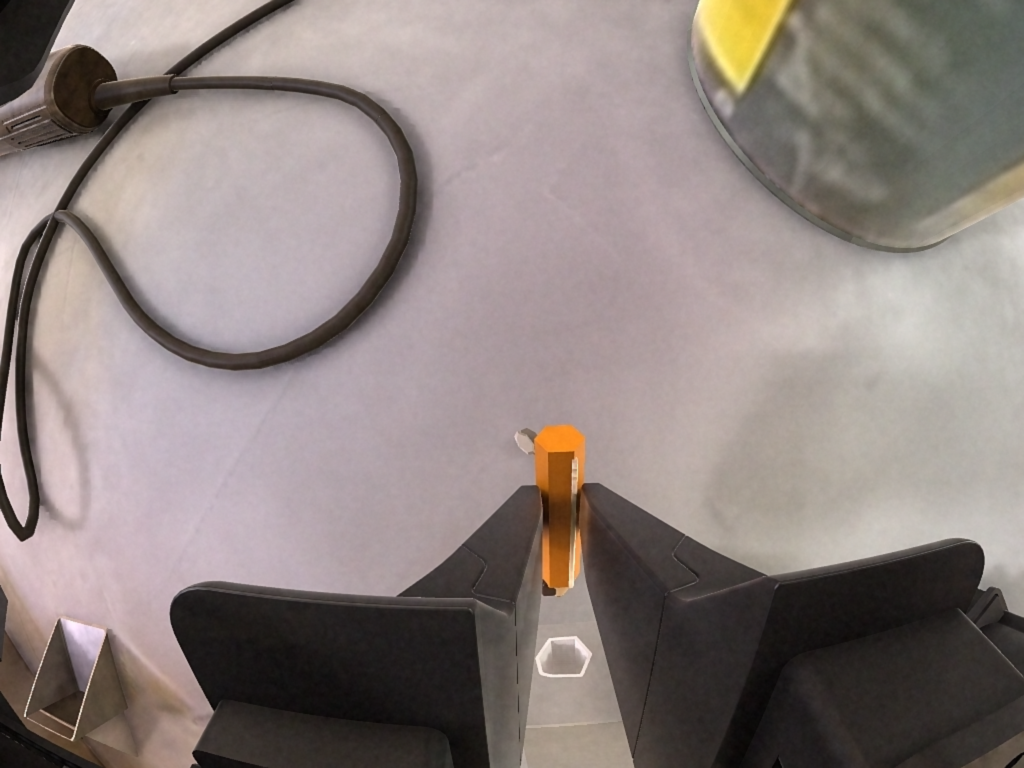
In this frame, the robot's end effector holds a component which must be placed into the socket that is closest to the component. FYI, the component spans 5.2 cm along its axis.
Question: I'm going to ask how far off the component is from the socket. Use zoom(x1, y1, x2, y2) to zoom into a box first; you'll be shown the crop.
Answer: zoom(390, 450, 640, 700)
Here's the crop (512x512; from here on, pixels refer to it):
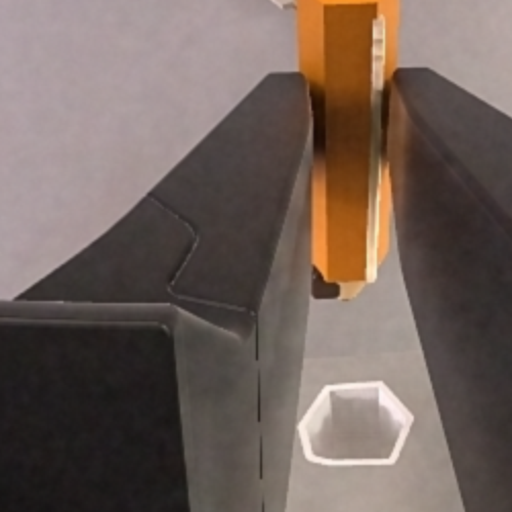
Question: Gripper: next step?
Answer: Tilt the component's back end 3° left and 7° away from the camera, pivoting on its leading end. Shift the component 8.7 mm toward the camera. Then guide it straight in.
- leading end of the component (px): (345, 301)
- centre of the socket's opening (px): (355, 425)
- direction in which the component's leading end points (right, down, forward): [0.05, 0.86, 0.51]
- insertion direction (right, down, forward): [0.10, 0.91, 0.39]
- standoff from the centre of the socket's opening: 15.5 mm
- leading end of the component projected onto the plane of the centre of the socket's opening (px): (351, 375)
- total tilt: 8°
